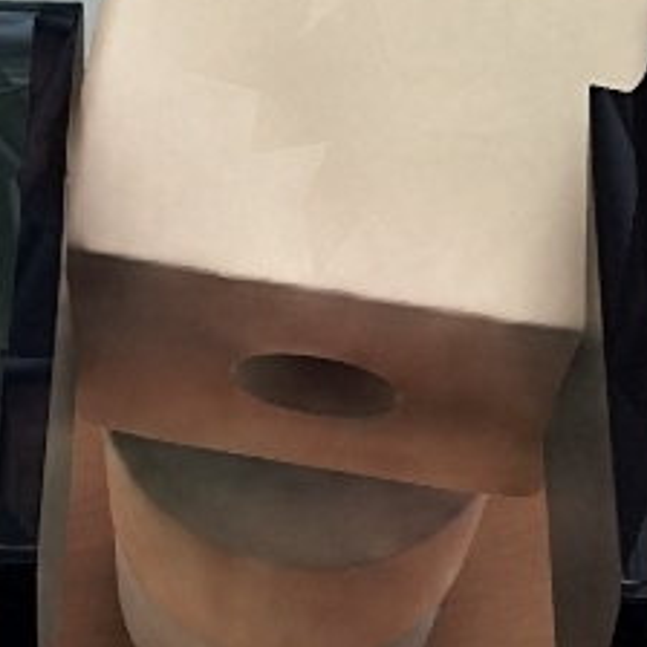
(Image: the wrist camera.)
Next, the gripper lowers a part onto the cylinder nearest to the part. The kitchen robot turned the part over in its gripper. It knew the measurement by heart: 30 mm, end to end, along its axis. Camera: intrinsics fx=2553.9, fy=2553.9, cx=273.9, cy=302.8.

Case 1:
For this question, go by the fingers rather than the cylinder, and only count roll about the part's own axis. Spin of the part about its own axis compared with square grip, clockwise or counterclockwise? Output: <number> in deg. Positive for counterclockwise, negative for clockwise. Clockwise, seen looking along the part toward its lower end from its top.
-8
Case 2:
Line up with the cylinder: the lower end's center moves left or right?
Left
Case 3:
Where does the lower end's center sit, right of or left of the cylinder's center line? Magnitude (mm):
Right, 1.3 mm
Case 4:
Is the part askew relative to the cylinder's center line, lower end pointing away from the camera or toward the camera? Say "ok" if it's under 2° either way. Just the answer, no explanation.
ok
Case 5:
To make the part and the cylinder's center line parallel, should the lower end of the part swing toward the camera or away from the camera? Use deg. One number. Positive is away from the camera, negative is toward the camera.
-1
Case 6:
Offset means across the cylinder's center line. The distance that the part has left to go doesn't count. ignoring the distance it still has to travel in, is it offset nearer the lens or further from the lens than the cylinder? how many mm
further from the lens, 2.7 mm
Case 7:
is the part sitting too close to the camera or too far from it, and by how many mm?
too far from the camera, 2.7 mm
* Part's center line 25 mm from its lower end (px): [366, 94]
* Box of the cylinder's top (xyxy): [94, 167, 522, 569]
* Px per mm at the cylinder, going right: 14.8
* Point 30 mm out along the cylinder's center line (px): [330, 173]
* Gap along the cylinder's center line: 10.7 mm
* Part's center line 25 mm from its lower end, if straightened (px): [364, 87]
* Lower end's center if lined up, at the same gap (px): [316, 301]
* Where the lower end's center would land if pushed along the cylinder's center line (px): [333, 326]
